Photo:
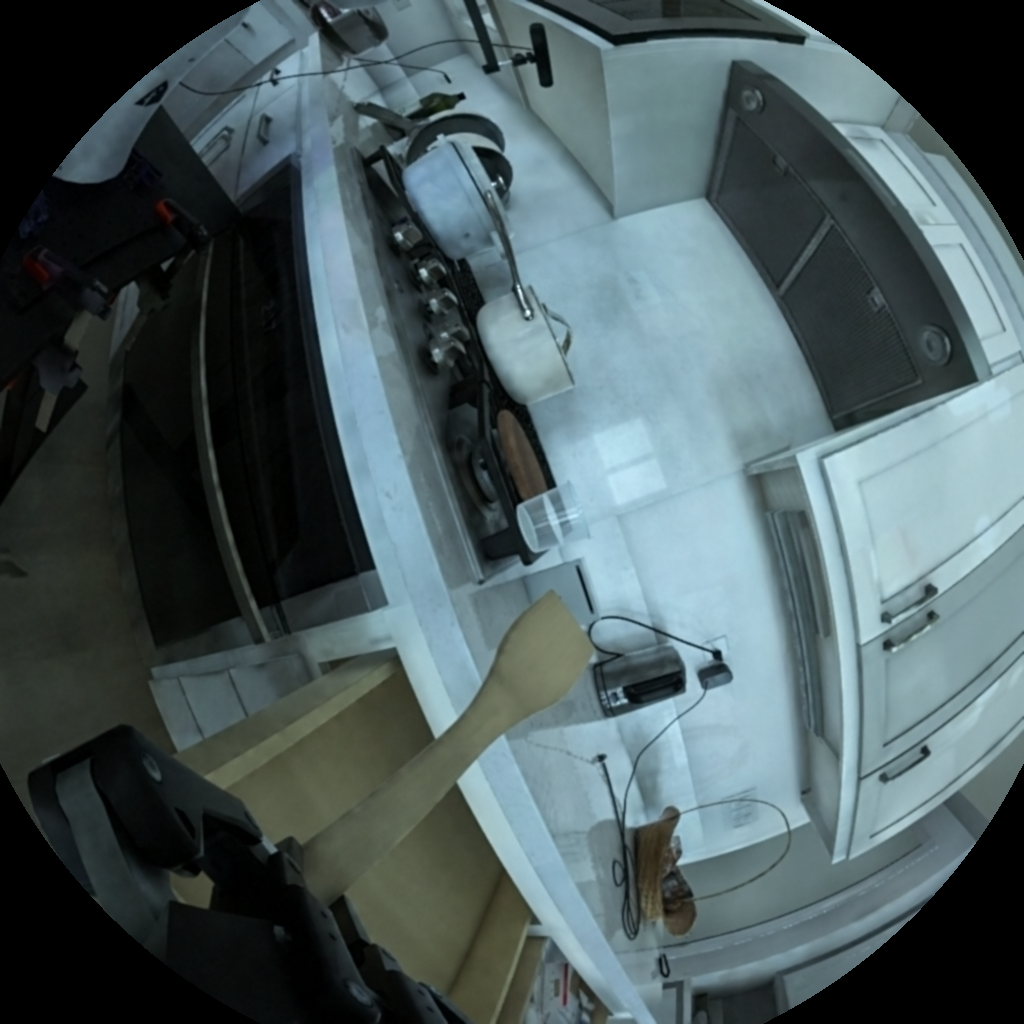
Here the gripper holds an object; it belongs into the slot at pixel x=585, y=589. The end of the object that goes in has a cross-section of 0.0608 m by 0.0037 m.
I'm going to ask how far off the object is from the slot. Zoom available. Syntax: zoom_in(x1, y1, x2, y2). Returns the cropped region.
zoom_in(380, 540, 770, 930)
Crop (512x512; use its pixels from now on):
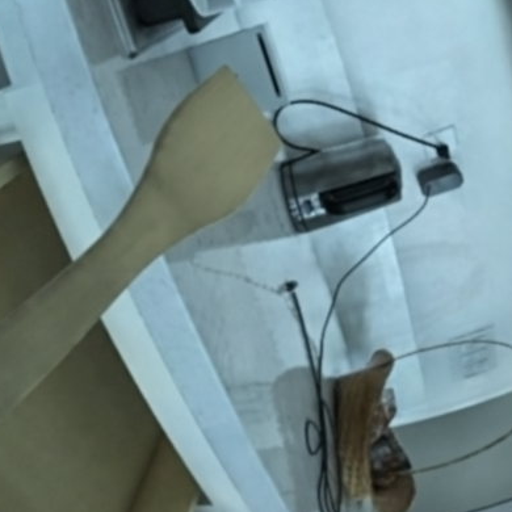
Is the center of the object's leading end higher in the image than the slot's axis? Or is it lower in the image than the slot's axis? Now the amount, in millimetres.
Higher, 13.6 mm
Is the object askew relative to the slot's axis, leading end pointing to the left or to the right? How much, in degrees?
Right, 14.6°
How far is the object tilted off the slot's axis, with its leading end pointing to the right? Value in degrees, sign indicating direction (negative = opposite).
+14.6
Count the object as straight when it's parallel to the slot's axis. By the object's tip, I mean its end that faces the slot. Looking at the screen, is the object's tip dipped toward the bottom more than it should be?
No
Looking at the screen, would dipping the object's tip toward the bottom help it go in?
Yes
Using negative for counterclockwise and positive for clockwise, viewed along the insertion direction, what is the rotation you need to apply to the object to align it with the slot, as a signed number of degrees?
+15.9°
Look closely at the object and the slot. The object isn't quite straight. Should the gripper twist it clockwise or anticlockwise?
clockwise
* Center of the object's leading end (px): (254, 103)
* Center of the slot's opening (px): (269, 65)
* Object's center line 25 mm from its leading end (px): (237, 124)
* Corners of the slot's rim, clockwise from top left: (257, 37), (261, 36), (280, 92), (276, 93)
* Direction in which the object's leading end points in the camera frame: [0.49, -0.22, 0.84]
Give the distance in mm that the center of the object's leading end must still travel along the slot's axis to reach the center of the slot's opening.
Hard to tell from nearly end-on: about 211 to 265 mm. A side view would settle it.
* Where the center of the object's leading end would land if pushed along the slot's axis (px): (281, 52)
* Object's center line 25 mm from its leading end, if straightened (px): (249, 114)
